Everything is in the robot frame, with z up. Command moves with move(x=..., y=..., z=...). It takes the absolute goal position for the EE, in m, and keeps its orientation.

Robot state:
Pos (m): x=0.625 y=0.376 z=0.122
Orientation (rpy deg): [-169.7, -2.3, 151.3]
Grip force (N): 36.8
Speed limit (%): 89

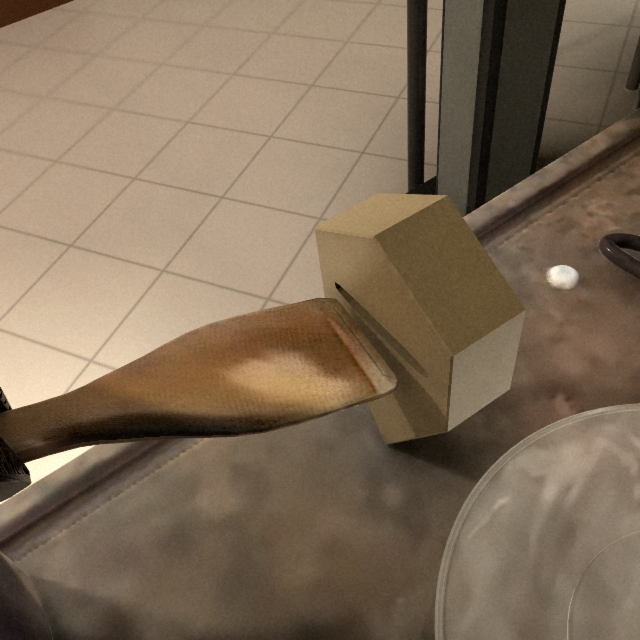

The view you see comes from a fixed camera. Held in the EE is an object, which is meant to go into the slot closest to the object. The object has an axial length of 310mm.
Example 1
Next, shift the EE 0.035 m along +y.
move(x=0.625, y=0.411, z=0.122)

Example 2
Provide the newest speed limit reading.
89%
